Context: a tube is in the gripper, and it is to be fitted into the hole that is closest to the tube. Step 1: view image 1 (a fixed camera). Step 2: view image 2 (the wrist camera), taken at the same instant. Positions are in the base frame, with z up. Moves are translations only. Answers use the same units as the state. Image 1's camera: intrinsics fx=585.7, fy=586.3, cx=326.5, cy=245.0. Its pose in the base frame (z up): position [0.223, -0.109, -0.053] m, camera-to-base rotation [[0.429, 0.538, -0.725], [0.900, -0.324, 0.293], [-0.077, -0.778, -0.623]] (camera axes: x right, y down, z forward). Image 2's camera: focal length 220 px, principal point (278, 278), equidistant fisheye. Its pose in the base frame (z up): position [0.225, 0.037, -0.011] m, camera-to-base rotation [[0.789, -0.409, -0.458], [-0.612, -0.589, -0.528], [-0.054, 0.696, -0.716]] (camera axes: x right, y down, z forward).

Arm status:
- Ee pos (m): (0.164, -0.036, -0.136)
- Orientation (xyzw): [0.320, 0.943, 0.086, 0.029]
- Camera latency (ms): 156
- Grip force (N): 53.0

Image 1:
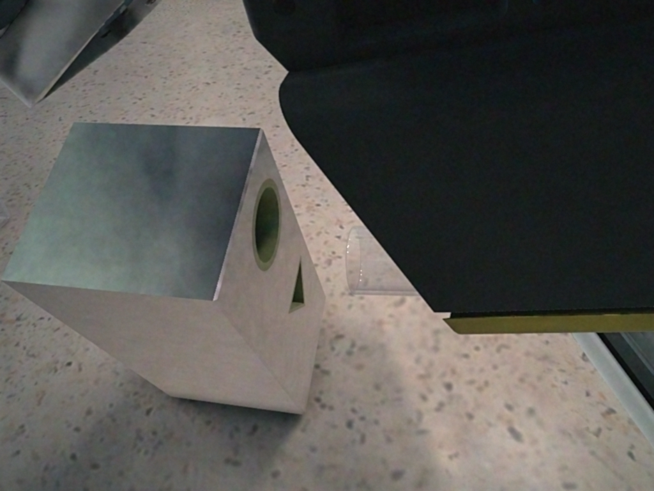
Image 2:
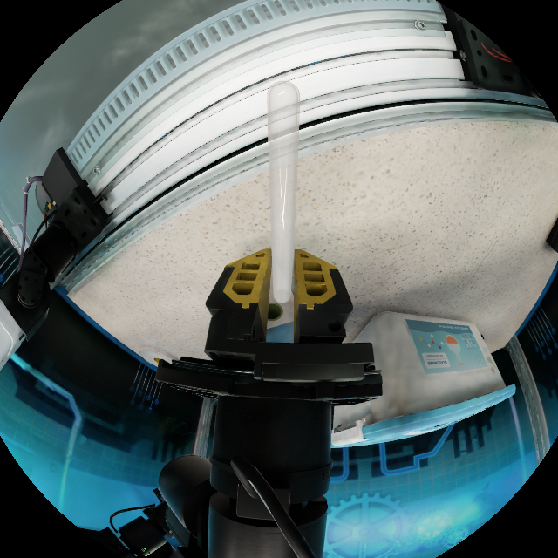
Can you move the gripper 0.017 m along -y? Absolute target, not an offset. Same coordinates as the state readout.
(0.164, -0.053, -0.136)
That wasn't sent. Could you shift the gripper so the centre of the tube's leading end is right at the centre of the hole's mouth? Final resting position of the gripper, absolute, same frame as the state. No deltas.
(0.143, -0.047, -0.136)
